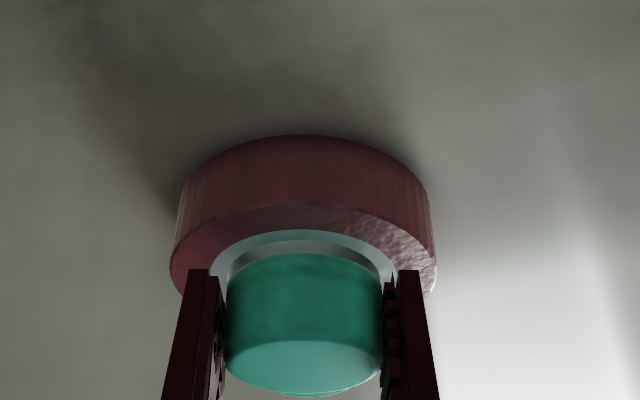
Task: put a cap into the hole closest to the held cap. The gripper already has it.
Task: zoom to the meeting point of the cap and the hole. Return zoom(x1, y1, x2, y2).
zoom(140, 110, 430, 400)
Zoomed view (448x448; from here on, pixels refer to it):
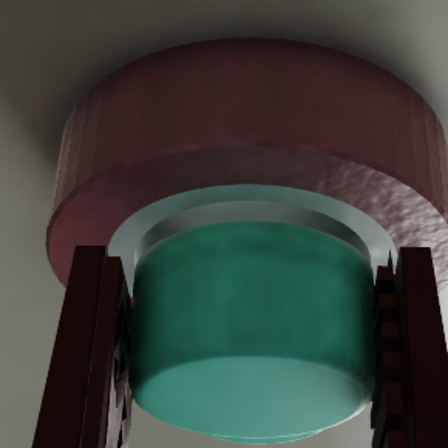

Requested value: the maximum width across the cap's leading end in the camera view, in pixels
239 px

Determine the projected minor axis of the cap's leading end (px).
110 px

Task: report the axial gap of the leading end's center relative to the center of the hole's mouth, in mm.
8.8 mm

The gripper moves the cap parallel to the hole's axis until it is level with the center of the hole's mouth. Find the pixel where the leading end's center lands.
x=255, y=227

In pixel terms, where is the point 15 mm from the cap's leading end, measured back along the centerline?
x=252, y=384

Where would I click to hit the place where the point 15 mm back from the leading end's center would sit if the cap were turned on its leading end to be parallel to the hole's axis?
x=251, y=382

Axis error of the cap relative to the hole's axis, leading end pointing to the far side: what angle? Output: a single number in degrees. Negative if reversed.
-2

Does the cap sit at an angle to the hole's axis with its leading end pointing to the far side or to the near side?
Near side

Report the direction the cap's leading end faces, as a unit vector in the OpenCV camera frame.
[0.00, -0.82, 0.57]

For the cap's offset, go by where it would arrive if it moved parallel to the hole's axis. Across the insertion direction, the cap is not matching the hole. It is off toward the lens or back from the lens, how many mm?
Toward the lens, 11.1 mm.

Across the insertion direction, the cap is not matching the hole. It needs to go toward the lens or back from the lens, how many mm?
Back from the lens, 11.1 mm.

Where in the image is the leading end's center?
x=254, y=281

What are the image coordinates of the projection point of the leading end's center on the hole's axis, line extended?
x=251, y=318

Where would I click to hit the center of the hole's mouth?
x=252, y=266
